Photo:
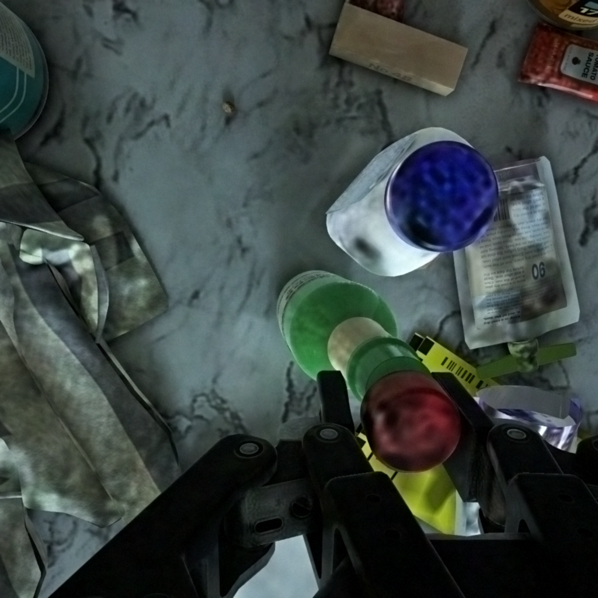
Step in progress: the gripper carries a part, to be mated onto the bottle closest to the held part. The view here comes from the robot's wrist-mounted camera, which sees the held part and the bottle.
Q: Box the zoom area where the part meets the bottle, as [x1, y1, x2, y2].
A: [320, 300, 480, 460]
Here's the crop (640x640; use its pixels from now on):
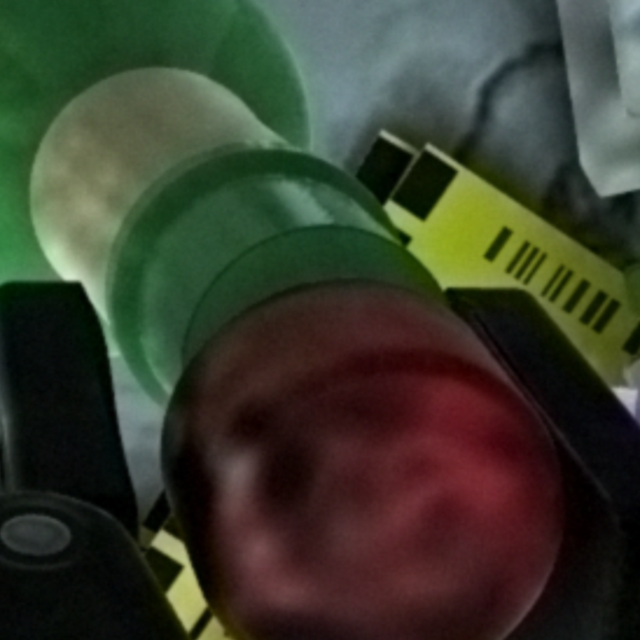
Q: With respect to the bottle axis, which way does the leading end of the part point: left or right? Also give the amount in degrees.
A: left, 0.7°
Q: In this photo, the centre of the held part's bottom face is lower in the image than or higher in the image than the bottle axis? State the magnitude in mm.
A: lower, 1.8 mm
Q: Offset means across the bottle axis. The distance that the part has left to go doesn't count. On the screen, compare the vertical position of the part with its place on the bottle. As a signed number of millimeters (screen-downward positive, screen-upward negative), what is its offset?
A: +1.8 mm
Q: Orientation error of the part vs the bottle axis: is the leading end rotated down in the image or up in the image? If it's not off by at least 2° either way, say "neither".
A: up
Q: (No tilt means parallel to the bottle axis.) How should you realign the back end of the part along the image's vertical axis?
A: Tilt it up
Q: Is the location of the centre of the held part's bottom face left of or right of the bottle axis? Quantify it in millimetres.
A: left, 2.2 mm
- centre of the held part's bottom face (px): [333, 440]
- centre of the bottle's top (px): [322, 365]
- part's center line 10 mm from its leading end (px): [374, 512]
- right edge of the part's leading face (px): [506, 435]
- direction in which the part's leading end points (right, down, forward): [-0.08, -0.26, 0.96]
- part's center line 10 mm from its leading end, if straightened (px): [373, 492]
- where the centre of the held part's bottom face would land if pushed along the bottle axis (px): [293, 389]
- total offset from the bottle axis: 2.8 mm
